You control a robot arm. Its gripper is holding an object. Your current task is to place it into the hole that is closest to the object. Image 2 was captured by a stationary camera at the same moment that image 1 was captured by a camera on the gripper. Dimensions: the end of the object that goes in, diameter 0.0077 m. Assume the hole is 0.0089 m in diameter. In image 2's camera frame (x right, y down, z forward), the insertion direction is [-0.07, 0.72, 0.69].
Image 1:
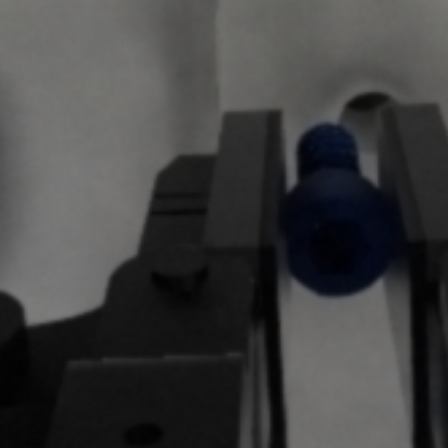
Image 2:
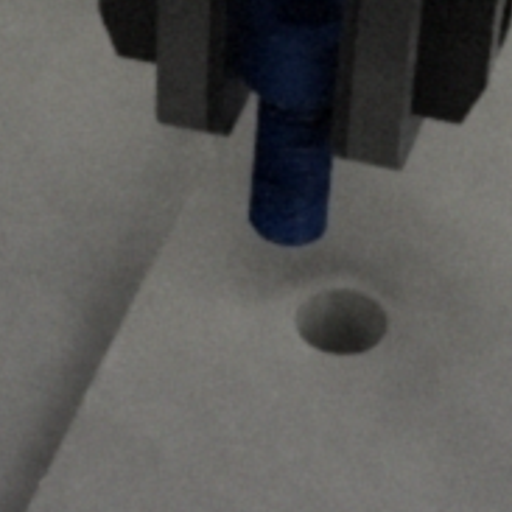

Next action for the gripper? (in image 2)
Tilt the object's tail end 5° nearer to the camera, pivoting on its leading end. Move the object 6.2 mm to the right and 3.0 mm nearer to the camera. Then push it straight in.

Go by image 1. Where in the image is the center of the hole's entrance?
(372, 124)

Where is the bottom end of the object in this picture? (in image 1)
(326, 151)

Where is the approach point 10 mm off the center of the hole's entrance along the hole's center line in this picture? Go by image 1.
(379, 160)

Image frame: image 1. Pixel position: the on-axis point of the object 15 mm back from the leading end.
(332, 202)

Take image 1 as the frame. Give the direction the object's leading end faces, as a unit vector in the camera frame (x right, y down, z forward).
[-0.01, -0.30, 0.96]

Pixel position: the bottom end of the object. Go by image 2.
(287, 222)

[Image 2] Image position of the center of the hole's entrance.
(341, 320)

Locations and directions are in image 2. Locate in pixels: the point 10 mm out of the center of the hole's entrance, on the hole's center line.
(347, 248)

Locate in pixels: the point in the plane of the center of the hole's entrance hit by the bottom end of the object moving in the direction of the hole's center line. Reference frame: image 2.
(281, 294)

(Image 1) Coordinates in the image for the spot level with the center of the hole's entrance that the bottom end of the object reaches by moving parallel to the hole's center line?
(321, 115)

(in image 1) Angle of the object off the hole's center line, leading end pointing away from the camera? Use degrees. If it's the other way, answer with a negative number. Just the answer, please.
5
